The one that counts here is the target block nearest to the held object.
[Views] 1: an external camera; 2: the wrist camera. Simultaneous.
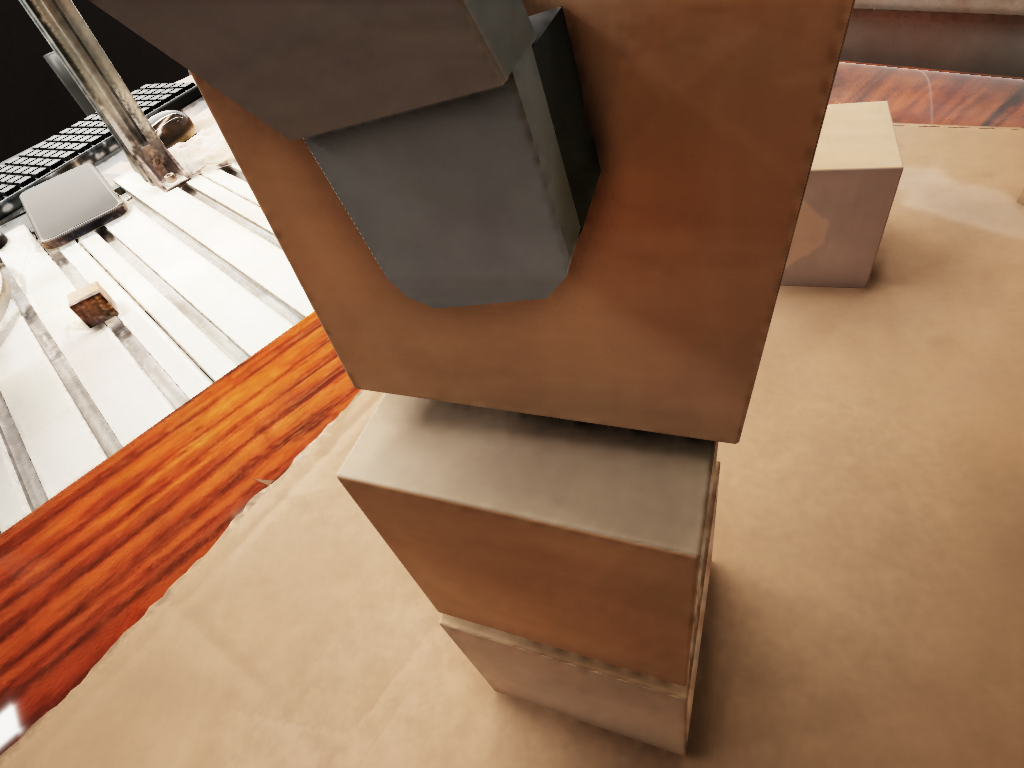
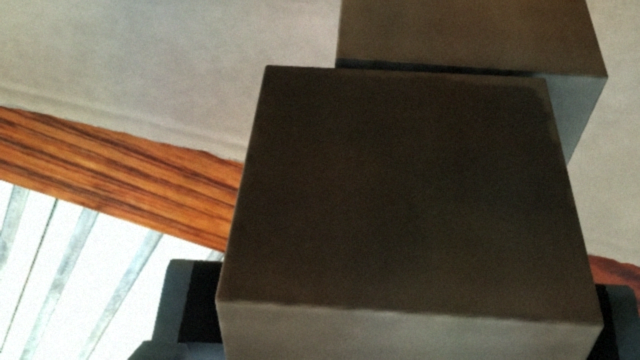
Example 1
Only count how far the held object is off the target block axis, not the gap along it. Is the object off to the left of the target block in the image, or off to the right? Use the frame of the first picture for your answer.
It's off to the right.
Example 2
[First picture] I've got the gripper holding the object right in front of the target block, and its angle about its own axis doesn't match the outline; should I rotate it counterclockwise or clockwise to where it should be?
Rotate it 2.3° clockwise.
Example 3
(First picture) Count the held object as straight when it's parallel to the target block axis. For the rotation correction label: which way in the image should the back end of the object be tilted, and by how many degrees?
Left, 3.4°
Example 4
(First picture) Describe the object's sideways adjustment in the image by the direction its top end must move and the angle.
Left, 3.4°
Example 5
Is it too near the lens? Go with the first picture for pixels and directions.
No
